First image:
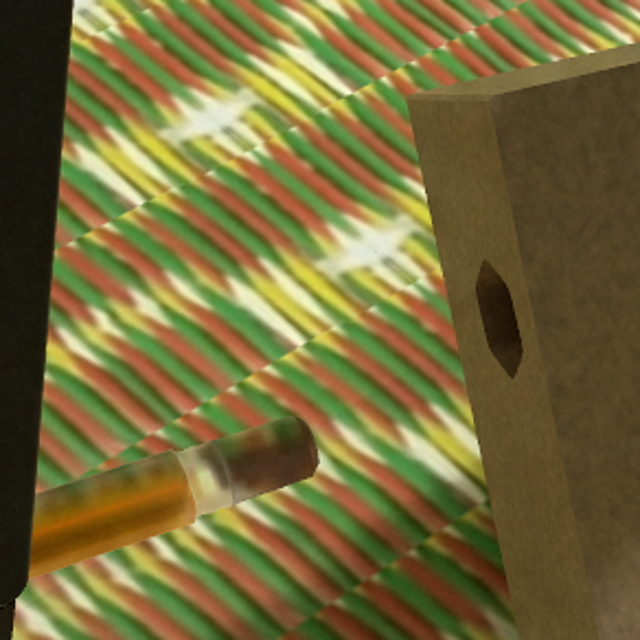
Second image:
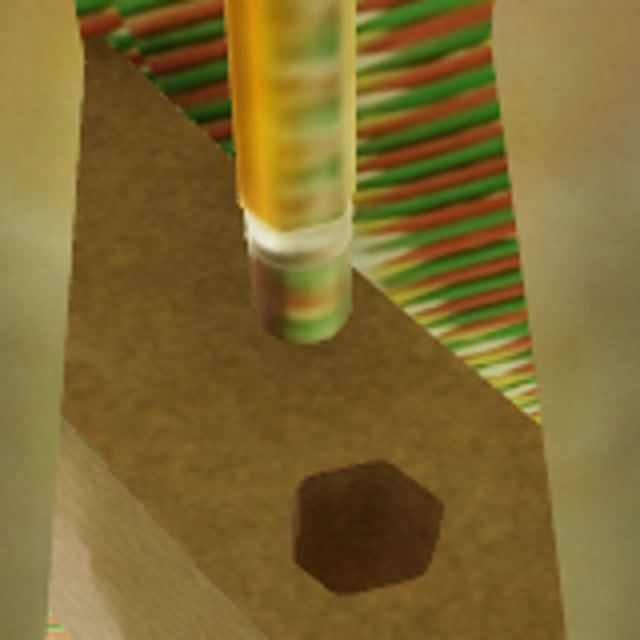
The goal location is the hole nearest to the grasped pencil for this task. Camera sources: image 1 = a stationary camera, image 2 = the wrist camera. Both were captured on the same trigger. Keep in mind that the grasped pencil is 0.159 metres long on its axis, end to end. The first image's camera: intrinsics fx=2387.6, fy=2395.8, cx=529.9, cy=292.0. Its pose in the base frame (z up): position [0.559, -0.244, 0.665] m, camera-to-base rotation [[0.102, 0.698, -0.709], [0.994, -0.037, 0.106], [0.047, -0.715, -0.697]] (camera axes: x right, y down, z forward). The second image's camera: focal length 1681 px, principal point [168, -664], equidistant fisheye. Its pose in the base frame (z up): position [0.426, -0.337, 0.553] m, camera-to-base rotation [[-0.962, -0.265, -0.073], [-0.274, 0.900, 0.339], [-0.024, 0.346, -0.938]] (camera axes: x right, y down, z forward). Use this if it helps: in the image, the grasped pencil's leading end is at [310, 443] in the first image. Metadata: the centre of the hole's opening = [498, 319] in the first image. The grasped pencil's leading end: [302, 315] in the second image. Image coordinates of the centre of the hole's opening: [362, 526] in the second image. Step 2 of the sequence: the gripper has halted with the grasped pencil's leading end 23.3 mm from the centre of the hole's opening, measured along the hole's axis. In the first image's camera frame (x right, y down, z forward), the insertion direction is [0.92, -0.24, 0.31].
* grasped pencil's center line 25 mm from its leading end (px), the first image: [80, 520]
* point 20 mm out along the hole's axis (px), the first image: [322, 365]
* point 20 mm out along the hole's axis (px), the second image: [380, 396]
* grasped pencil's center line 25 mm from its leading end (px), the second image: [293, 77]
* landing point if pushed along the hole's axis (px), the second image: [292, 475]
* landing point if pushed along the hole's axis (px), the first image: [515, 387]
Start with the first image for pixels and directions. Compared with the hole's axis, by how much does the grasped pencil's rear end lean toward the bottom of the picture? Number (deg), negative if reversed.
3
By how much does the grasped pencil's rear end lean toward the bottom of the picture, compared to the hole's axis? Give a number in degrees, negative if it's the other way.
3
